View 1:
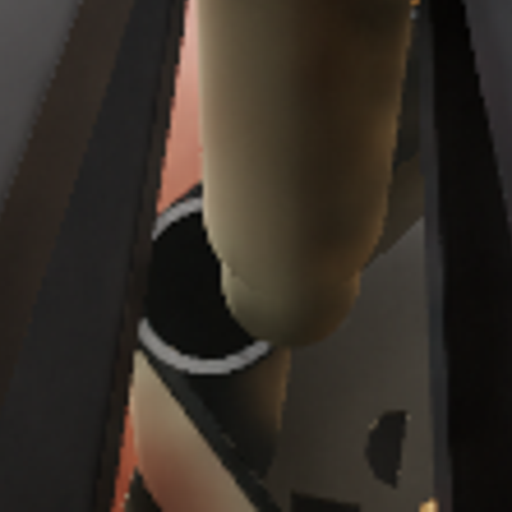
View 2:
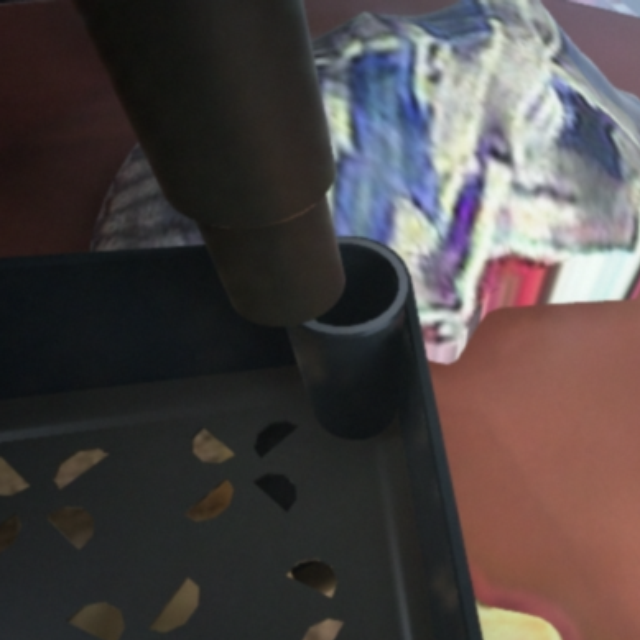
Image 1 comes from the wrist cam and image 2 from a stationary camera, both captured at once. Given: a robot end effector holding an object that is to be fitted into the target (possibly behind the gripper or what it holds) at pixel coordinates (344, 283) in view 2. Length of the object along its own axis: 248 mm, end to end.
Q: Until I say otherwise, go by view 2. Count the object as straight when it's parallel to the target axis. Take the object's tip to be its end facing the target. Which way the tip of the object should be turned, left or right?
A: It should be turned to the left.
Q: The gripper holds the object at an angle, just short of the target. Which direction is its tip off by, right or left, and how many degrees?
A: Right, 4 degrees
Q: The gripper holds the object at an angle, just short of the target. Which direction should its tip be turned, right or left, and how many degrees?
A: Left, 4 degrees
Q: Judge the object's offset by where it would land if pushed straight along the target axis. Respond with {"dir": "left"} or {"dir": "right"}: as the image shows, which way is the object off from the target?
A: {"dir": "left"}
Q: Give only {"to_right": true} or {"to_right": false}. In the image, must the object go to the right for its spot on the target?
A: {"to_right": true}
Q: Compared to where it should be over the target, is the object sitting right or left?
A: left
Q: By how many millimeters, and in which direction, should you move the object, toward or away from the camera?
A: 4.3 mm away from the camera
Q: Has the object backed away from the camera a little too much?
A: No
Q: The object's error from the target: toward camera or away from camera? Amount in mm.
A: Toward camera, 4.3 mm.
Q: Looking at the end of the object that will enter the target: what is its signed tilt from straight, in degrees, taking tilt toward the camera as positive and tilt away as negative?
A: 5°
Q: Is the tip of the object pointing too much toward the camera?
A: Yes
